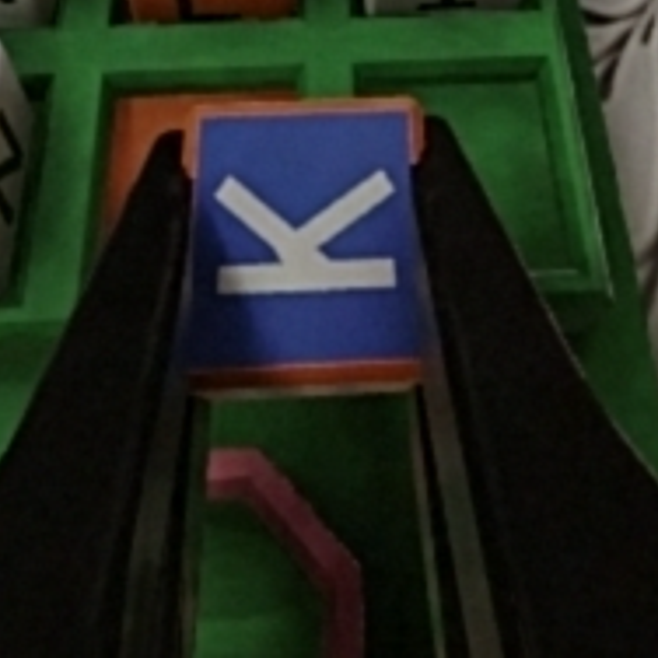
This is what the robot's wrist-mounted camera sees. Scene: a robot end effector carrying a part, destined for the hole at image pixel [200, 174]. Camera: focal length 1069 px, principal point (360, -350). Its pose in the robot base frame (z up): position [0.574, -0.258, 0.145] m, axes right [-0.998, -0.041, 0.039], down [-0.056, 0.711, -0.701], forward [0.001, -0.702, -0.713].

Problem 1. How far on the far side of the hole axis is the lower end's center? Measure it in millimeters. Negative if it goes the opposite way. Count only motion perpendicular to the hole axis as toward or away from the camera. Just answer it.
-14.7

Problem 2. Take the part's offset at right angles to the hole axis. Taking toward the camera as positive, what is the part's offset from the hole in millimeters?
14.7 mm

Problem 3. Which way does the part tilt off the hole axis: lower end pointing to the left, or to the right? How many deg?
1.2° right

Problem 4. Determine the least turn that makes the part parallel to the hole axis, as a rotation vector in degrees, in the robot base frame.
[7, 1, 0]

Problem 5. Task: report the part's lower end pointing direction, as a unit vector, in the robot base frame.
[0.01, -0.13, -0.99]

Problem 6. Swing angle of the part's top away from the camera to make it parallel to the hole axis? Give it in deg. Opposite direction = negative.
7.3

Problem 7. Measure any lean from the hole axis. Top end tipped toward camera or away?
toward

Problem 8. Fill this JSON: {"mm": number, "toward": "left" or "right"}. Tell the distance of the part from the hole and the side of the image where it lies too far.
{"mm": 9.4, "toward": "right"}

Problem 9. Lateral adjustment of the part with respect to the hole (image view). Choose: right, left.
Left

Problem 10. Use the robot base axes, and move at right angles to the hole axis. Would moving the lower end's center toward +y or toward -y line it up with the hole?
-y

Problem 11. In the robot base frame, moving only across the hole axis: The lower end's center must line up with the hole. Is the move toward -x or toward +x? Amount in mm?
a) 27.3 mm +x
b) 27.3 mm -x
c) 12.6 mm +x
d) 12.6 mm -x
c

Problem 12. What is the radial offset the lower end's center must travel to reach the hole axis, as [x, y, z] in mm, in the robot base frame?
[12.6, -12.1, 0.0]

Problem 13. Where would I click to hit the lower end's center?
(305, 267)

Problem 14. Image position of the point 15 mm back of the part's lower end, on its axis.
(305, 241)

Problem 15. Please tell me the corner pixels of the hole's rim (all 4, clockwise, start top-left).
(105, 73), (304, 65), (308, 288), (79, 300)

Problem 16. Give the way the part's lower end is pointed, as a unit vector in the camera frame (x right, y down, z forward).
[-0.04, 0.60, 0.80]

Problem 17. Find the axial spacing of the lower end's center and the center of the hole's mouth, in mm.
13.7

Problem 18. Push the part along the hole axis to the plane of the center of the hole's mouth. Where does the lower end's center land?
(305, 305)

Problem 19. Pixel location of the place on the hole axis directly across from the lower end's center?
(191, 126)

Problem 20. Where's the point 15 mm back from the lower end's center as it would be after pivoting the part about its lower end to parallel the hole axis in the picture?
(305, 215)

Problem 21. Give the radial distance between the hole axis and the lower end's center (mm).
17.5
